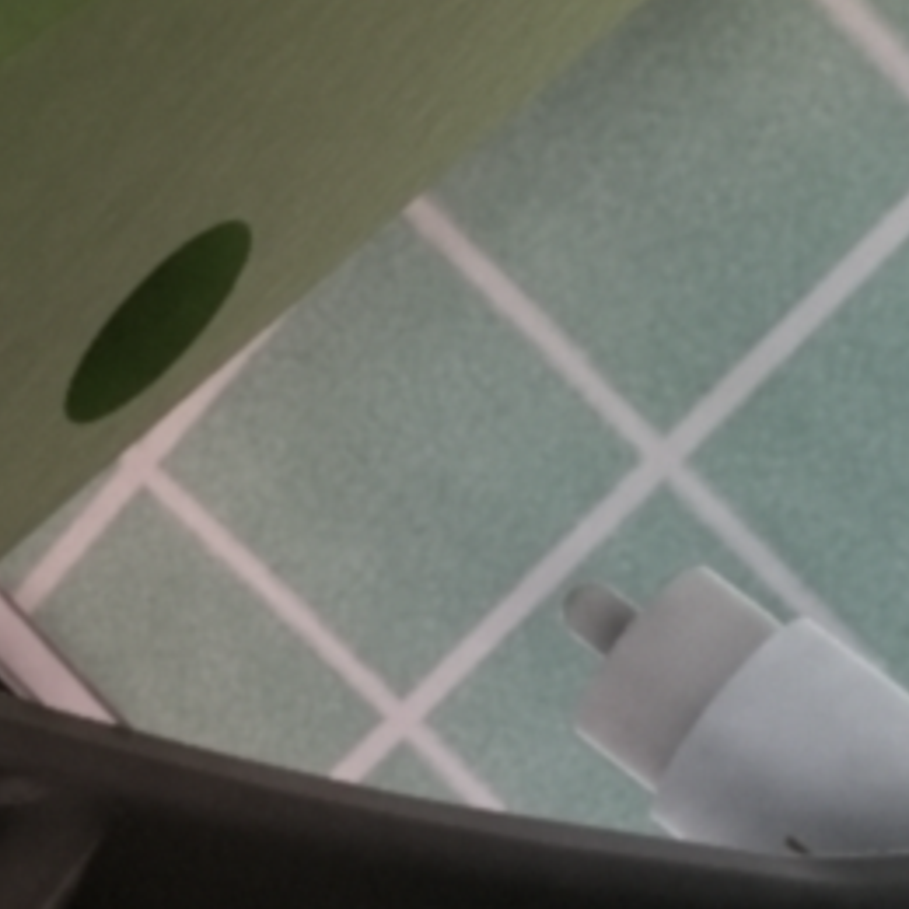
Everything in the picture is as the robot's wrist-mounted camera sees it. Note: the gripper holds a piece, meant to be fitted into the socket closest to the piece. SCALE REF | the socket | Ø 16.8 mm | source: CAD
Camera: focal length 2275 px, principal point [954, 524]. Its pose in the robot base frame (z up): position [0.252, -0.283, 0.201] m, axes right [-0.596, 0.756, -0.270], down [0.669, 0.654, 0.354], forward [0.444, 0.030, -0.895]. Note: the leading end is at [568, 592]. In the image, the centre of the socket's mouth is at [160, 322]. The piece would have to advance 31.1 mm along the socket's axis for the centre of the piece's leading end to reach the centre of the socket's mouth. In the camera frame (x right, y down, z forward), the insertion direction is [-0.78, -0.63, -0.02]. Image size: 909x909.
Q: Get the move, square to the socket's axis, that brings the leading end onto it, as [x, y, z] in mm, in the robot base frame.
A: [3.5, 0.1, 0.2]

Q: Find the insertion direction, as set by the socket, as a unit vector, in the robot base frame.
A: [0.03, -1.00, 0.00]

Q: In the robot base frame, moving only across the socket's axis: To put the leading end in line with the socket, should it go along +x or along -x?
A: +x

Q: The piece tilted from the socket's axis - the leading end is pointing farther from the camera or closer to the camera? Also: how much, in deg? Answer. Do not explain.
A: 10.7° farther

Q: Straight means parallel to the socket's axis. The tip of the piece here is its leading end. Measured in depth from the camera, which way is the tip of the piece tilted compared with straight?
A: Away from the camera

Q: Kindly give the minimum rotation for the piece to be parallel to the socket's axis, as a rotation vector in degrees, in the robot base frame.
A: [-8, 0, -7]

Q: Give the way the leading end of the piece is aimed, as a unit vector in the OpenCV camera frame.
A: [-0.79, -0.58, 0.17]

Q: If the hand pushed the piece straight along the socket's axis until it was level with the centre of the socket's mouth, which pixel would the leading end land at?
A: [184, 281]
